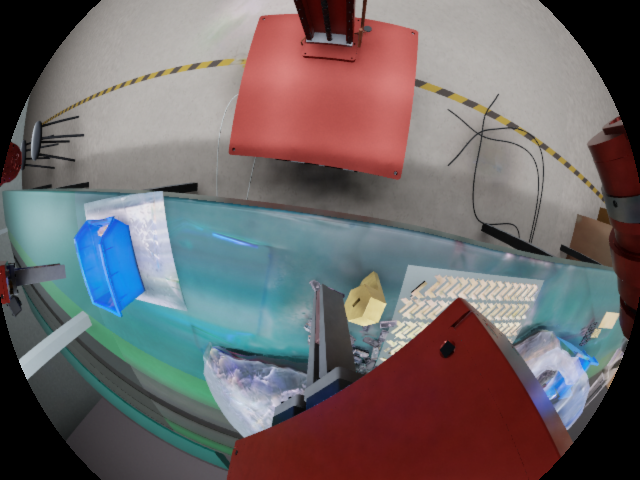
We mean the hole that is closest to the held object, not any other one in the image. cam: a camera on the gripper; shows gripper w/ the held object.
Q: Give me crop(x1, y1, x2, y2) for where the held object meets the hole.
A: crop(280, 250, 380, 350)
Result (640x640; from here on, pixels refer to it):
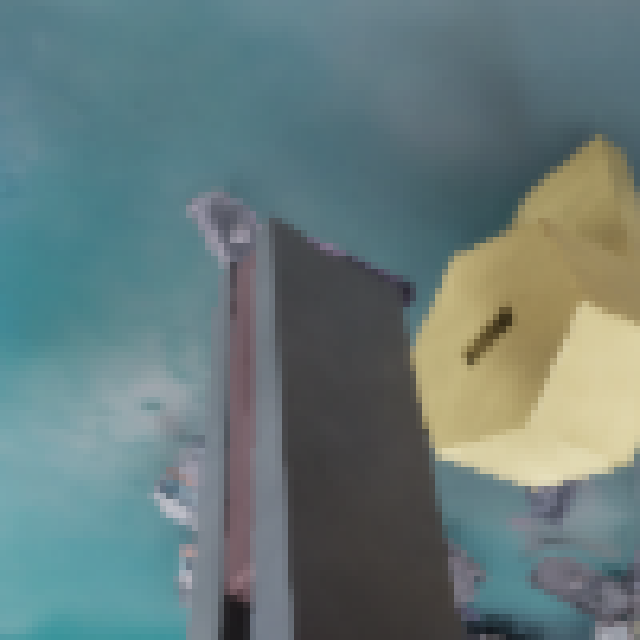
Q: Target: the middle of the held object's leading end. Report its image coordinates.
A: (394, 314)
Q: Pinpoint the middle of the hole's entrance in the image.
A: (488, 336)
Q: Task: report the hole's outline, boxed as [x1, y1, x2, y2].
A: [462, 303, 515, 368]
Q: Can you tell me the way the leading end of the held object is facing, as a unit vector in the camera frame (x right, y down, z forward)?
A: [0.80, 0.45, 0.40]
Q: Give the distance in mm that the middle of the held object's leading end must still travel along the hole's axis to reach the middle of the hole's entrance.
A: 14.3 mm
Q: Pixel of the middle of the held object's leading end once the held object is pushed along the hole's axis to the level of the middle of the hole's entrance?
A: (474, 346)
